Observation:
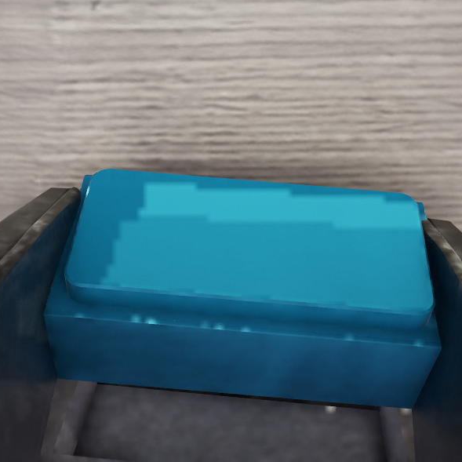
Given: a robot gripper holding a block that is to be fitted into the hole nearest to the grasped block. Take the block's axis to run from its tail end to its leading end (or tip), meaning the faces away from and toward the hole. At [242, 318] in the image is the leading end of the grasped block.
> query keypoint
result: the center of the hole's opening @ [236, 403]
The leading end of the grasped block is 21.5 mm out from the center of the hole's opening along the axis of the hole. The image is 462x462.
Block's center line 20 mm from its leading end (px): [250, 250]
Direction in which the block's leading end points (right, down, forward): [-0.05, 0.73, 0.68]
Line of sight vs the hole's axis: 46.0°
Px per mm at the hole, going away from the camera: 3.6
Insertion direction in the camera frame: [-0.06, 0.90, 0.43]
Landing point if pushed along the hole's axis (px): [235, 404]
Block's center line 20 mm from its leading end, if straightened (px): [250, 227]
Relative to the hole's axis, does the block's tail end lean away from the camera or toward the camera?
Toward
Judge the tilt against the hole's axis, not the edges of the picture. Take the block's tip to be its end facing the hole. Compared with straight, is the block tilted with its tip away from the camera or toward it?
It's tilted with its tip away from the camera.
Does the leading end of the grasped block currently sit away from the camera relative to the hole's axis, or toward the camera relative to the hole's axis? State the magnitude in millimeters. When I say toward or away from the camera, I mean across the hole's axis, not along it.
Toward, 0.2 mm
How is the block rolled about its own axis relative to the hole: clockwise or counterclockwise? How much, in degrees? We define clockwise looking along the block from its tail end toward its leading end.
Counterclockwise, 1.5°
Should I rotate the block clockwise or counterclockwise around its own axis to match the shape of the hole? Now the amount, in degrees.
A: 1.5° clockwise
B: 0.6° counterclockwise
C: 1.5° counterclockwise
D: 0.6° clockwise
A
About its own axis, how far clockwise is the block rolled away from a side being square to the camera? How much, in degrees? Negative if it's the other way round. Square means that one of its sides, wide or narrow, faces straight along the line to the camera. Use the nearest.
-2.8
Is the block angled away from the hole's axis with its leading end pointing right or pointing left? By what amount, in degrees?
Left, 1.2°
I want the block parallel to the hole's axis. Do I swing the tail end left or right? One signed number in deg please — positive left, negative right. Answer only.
1.2
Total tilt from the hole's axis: 17.3°
